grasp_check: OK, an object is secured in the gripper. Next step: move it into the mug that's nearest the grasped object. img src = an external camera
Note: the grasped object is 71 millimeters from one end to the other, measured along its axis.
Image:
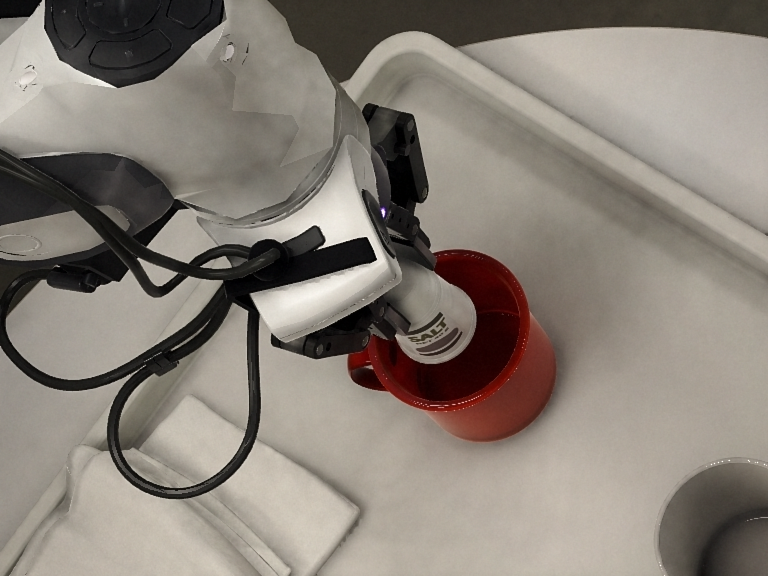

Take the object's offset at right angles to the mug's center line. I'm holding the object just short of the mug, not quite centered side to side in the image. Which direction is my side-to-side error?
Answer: Leftward.
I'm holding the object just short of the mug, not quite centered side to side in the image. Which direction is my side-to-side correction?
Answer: Rightward.
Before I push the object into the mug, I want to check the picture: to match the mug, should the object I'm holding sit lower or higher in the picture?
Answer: lower
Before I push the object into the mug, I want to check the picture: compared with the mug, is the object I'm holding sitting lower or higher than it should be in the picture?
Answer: higher
